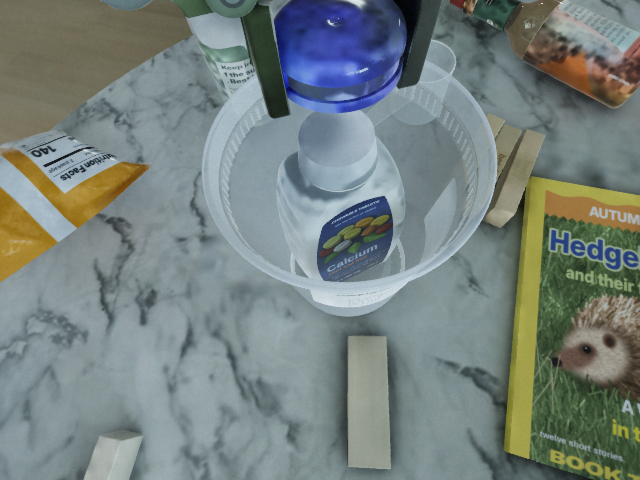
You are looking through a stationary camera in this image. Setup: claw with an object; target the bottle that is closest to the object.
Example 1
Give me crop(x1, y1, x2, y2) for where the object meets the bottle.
crop(240, 0, 470, 230)
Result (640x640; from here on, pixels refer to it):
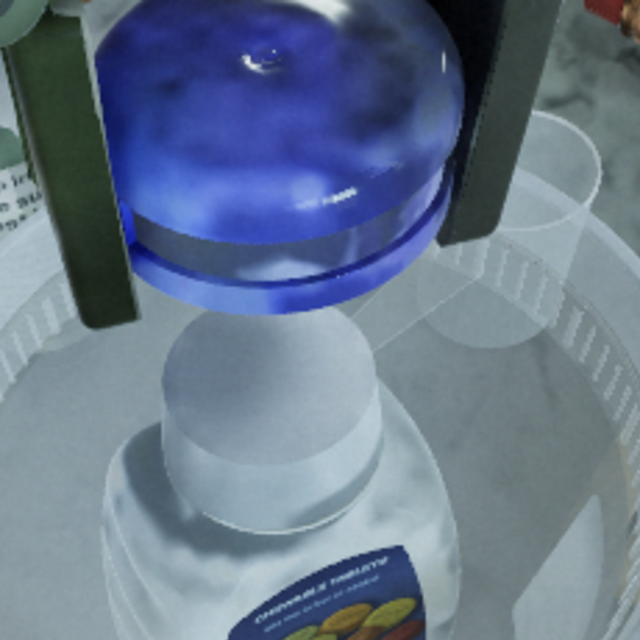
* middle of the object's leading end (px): (273, 188)
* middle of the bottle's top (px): (267, 374)
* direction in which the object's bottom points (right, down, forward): [0.08, 0.44, 0.89]
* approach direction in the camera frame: [0.08, 0.38, 0.92]
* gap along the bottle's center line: 30.0 mm
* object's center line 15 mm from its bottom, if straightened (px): (268, 64)
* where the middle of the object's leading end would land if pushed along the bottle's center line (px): (279, 362)
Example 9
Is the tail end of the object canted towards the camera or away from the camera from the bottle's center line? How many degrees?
away, 4°
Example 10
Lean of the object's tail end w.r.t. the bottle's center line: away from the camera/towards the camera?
away
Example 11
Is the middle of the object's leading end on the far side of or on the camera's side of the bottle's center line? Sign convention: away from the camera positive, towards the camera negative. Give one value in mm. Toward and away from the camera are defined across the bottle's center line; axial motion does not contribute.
2.1
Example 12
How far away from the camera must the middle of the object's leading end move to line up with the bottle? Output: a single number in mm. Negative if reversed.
-2.1
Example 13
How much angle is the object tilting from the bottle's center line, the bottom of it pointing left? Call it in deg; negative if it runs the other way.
0
